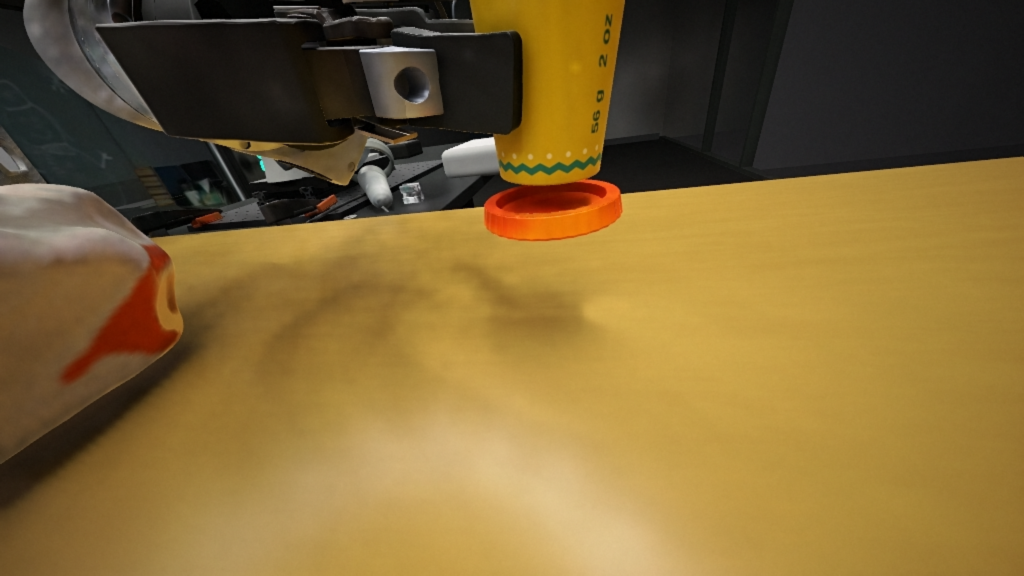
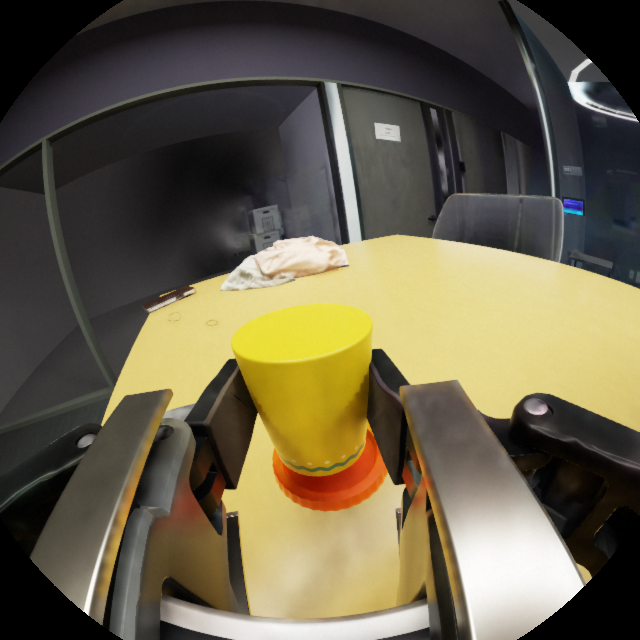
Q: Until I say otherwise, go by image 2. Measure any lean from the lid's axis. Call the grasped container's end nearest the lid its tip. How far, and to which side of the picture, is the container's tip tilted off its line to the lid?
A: 2° to the left

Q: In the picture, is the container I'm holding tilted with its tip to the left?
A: Yes

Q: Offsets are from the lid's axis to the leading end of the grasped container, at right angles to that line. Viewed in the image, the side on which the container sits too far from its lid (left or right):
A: Left

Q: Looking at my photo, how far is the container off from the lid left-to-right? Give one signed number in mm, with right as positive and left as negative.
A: -2.2 mm

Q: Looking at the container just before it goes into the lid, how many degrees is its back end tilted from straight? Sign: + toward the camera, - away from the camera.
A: -4°

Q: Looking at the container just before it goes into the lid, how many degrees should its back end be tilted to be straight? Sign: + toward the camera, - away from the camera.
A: +4°
